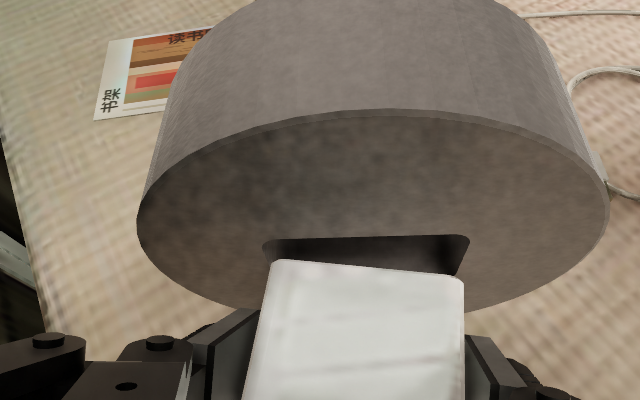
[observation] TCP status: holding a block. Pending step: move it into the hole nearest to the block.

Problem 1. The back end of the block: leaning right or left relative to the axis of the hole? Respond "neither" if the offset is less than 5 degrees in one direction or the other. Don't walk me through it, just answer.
Left
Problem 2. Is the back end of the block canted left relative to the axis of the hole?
Yes
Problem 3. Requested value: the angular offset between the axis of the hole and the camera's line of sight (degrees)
66 degrees
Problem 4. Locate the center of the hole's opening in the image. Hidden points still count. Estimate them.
[364, 262]
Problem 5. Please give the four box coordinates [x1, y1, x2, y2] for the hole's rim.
[258, 233, 474, 284]
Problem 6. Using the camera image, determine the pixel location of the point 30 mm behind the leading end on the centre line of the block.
[353, 394]
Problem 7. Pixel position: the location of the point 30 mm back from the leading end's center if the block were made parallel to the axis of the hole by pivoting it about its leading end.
[370, 395]
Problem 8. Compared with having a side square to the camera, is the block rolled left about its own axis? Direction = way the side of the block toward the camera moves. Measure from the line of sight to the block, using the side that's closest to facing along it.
Yes
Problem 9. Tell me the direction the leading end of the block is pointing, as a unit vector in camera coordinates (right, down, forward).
[0.15, -0.85, 0.50]
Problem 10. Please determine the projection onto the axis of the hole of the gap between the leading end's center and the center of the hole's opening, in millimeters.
6.8 mm
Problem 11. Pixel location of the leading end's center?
[365, 283]
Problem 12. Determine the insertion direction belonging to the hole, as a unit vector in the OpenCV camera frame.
[0.01, -0.85, 0.53]
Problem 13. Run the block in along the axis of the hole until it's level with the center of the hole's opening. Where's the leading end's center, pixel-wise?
[364, 261]
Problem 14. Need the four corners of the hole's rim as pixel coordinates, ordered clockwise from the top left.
[258, 239], [474, 233], [452, 280], [277, 284]
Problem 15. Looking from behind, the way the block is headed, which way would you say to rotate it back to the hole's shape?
Clockwise.
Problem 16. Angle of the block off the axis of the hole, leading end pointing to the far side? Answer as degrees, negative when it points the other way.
-1
